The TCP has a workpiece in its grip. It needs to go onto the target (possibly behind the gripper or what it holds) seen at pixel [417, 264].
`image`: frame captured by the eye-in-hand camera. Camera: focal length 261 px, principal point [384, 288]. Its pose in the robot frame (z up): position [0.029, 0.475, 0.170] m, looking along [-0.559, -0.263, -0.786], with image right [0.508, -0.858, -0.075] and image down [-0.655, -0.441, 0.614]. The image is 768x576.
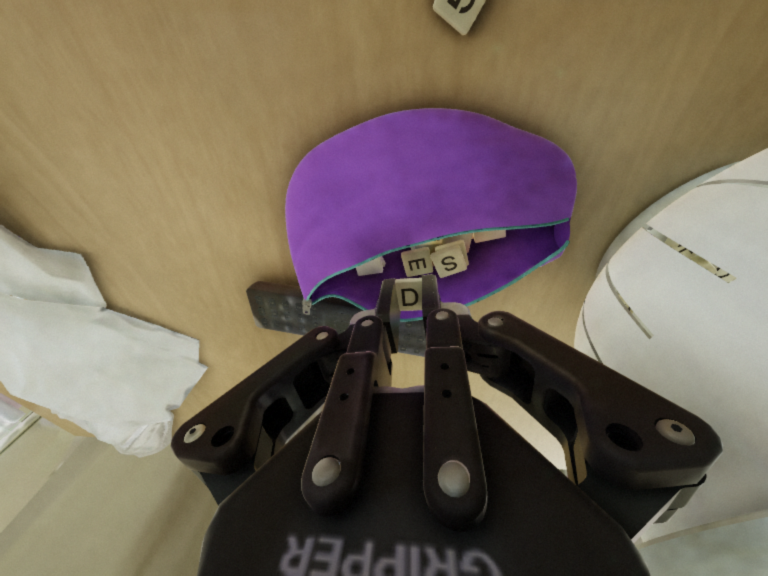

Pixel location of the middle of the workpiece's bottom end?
[410, 292]
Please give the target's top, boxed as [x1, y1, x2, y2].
[400, 249, 433, 278]
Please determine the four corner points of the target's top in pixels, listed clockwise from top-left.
[400, 255], [429, 249], [433, 273], [406, 278]
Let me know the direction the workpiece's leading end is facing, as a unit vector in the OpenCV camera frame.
[0.11, -0.46, 0.88]
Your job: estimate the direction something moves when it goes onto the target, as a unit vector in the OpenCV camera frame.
[0.07, -0.61, 0.79]
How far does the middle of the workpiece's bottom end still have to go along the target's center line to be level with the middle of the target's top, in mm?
34.0 mm
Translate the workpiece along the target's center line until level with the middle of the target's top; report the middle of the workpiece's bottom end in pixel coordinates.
[410, 261]
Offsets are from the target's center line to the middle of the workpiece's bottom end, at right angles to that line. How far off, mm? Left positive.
4.7 mm
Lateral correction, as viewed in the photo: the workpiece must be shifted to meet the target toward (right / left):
Right
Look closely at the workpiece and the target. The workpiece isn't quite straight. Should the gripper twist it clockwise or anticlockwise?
anticlockwise
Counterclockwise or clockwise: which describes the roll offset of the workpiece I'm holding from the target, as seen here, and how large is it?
Clockwise, 9°.
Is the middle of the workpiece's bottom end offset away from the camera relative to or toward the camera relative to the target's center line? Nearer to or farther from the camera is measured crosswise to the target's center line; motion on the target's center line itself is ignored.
toward
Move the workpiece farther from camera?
Yes
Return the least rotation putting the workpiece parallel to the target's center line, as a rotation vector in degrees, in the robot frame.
[7, -8, 0]
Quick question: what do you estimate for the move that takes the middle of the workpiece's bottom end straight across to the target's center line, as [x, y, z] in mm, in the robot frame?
[0.4, -5.5, 0.0]
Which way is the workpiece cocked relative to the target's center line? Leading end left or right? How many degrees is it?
right, 1°
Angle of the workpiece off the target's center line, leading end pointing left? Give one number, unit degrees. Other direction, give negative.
-1
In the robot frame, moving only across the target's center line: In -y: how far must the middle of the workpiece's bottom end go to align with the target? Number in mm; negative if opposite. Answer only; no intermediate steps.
+5.5
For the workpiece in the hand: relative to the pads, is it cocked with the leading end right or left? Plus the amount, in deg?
Unclear from this view: probably between 8° left and 21° right. A closer look or another angle would help.
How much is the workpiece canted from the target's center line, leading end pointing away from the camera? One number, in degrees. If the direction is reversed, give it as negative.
+10
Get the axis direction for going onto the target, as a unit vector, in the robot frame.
[0.00, 0.00, -1.00]
